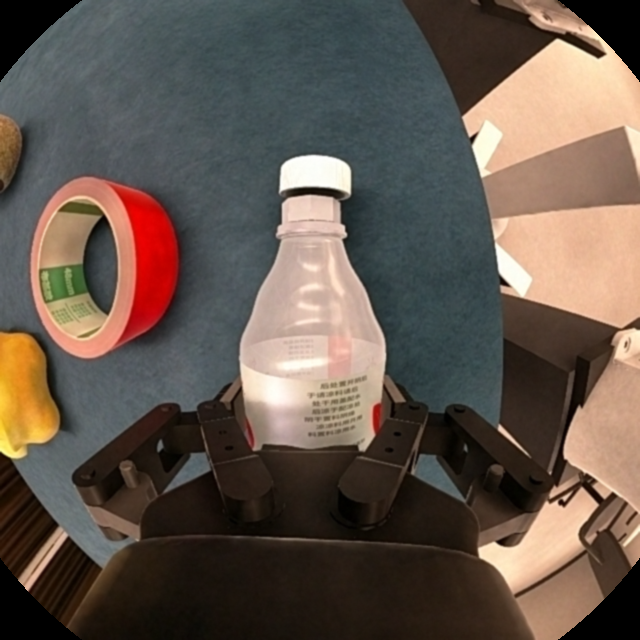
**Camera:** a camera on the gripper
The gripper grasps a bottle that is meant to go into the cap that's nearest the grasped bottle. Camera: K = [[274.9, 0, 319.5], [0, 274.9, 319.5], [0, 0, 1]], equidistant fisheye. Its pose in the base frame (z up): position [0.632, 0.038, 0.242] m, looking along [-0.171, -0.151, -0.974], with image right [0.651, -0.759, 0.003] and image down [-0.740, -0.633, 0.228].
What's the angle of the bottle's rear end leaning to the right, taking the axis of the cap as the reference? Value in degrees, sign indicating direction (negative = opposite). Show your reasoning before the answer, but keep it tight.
Leading end at (311, 202)
50 mm back along its center line: (311, 310)
If it were straight, that would be at (308, 309)
The difference has a component of 3.6 px to the right
At about 2.15 px/mm, that's 3.6 / 2.15 = 1.7 mm
Its rear end leans asin(1.7 / 50) = 2° that way, so its leading end points to the left
Answer: 2
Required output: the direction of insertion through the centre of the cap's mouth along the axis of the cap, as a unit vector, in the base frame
[0.78, 0.63, 0.00]
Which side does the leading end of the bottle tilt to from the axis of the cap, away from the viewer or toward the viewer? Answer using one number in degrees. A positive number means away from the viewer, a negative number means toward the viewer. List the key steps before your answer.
If it were straight, the bottle would be seen about 79° from end-on
It's seen about 75° from end-on
Its rear end leans 79 - 75 = 4° toward the viewer, so its leading end points away from the viewer
Answer: 4
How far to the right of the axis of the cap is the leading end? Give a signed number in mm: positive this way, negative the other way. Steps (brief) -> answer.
Leading end at (311, 202), cap at (314, 194)
Gap along the axis ≈ 3.3 mm
Pushed straight in, it lands at (311, 195)
Its miss has a component of 3.6 px to the left
Scale that way ≈ 2.21 px/mm
Offset = 3.6 / 2.21 = 1.6 mm
Answer: -1.6
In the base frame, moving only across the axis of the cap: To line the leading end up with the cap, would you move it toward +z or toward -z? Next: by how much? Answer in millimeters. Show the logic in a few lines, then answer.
Move to the right ≈ 1.6 mm, along [0.63, -0.78, -0.03]
Move away from the viewer ≈ -2.7 mm, along [-0.02, 0.02, -1.00]
z: 1.6 × -0.03 + -2.7 × -1.0 = 2.7 mm
Answer: 2.7 mm +z
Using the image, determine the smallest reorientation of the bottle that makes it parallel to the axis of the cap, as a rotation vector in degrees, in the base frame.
[2, -3, -2]
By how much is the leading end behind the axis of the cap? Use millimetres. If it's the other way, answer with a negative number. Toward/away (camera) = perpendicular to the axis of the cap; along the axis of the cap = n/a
2.7
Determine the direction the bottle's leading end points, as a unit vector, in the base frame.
[0.75, 0.65, -0.06]
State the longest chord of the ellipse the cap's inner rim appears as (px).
62
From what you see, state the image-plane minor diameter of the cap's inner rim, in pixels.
13
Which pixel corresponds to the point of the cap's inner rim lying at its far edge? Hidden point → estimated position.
(314, 200)
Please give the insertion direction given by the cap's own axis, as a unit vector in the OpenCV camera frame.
[0.03, -0.97, -0.23]
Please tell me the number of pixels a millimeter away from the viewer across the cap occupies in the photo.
0.5
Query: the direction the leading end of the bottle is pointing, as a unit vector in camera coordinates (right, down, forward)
[-0.01, -0.99, -0.17]
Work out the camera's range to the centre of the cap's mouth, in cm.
12.7 cm
